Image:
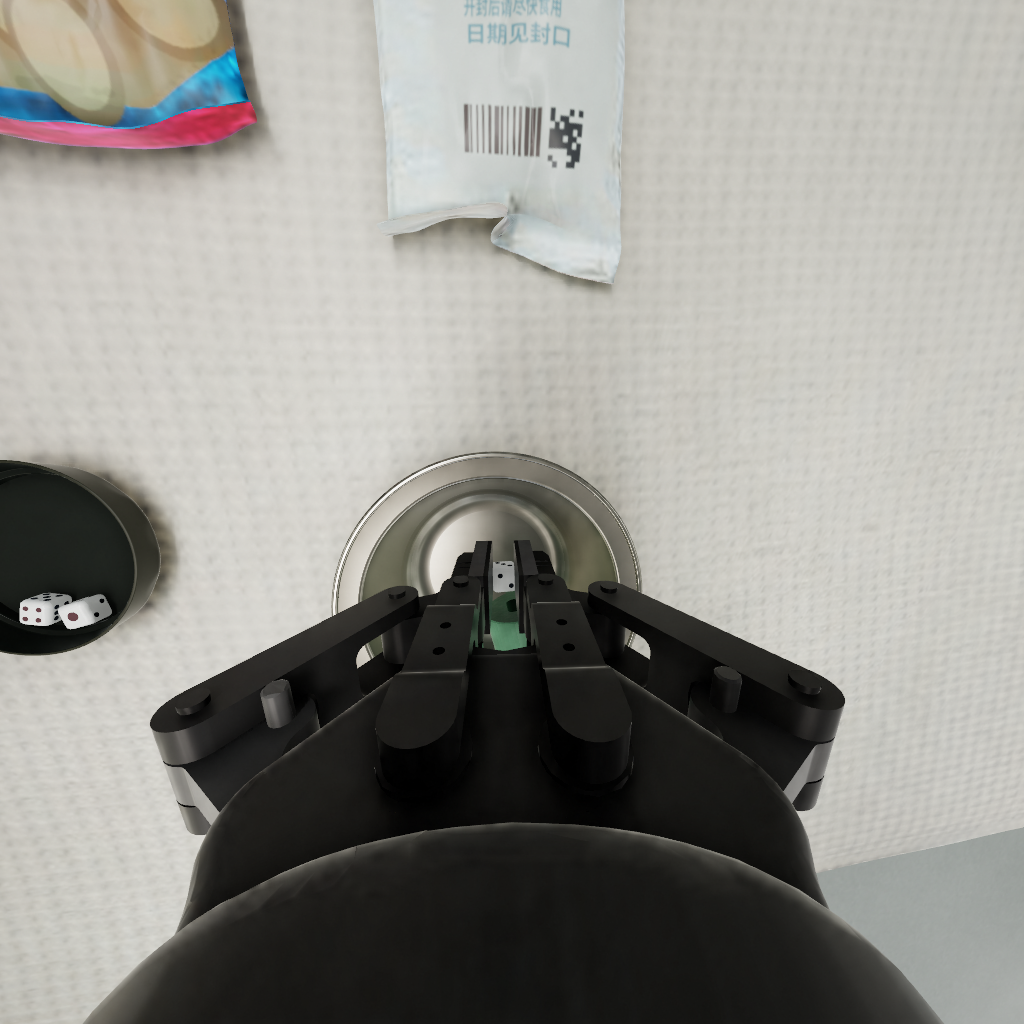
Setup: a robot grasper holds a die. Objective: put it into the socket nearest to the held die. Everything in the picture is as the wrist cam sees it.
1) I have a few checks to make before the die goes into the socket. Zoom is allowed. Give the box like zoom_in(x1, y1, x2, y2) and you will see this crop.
zoom_in(460, 520, 560, 620)
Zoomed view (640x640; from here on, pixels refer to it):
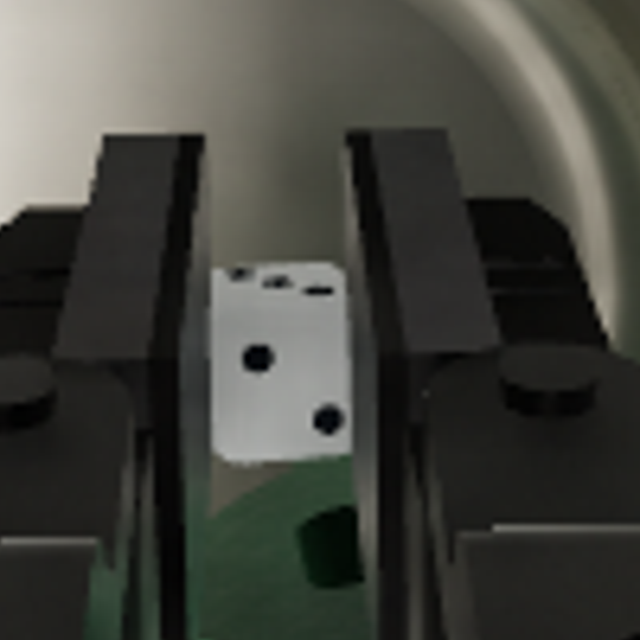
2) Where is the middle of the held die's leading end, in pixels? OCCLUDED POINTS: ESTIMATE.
(281, 437)
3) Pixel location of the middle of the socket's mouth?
(387, 532)
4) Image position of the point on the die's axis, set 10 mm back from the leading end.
(279, 299)
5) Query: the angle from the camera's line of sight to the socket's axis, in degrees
65
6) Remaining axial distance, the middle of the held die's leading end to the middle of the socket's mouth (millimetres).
8 mm
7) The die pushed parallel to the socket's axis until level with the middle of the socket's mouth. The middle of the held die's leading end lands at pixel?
(309, 541)
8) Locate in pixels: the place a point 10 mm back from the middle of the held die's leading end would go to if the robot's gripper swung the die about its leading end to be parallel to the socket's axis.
(246, 304)
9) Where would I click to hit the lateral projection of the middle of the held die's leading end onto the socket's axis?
(360, 427)
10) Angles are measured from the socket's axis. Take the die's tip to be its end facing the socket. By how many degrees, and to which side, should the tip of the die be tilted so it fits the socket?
13° to the right
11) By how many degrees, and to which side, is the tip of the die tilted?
13° to the left
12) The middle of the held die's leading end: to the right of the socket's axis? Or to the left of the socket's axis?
Left
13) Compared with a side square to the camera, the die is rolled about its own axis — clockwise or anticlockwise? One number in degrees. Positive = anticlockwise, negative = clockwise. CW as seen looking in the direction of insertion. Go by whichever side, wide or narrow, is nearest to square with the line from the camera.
9
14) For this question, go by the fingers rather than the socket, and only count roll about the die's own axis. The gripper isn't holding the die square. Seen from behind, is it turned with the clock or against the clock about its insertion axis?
It's turned against the clock.
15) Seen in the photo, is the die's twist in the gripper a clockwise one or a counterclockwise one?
It's a counterclockwise twist.
